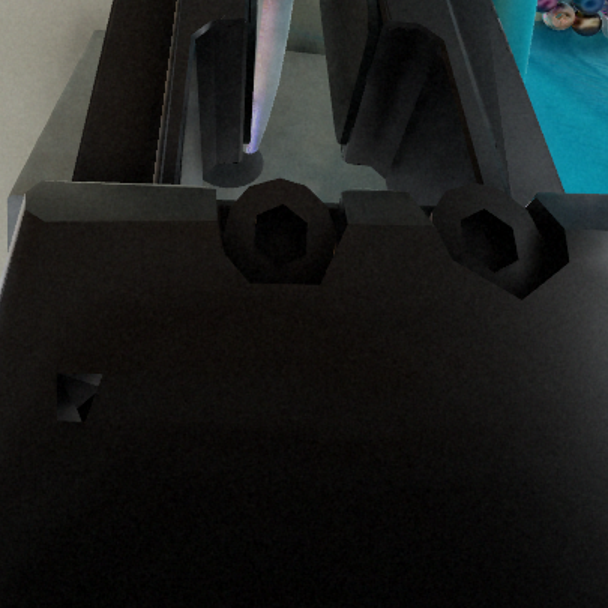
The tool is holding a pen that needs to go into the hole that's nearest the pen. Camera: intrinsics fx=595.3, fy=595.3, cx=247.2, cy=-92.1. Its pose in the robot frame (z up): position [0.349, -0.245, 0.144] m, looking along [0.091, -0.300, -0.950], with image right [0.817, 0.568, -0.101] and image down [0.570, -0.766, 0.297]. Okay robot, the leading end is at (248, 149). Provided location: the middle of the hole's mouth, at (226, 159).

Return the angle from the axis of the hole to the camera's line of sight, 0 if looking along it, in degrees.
49.2°

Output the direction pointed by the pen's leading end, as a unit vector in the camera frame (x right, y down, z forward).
[-0.10, 0.95, 0.30]

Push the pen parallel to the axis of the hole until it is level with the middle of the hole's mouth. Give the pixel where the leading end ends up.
(248, 149)

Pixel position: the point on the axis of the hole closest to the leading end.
(226, 159)

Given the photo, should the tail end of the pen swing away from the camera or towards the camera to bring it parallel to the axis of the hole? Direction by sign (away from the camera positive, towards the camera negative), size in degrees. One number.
-0.3

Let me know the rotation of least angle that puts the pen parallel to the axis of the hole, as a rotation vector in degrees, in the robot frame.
[0, 0, -1]

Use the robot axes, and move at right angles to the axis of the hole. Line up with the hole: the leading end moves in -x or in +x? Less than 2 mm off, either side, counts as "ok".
-x

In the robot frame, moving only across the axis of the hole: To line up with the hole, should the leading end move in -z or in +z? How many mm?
+z, 4 mm

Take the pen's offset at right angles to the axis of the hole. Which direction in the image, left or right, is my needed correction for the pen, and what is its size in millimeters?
Left, 4 mm

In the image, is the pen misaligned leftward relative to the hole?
No

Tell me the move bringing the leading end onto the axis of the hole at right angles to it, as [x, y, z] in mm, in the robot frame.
[-3.6, -1.9, 3.9]

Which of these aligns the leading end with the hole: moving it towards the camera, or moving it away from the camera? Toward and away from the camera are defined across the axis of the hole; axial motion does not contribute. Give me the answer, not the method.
Towards

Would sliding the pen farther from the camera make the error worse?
Yes
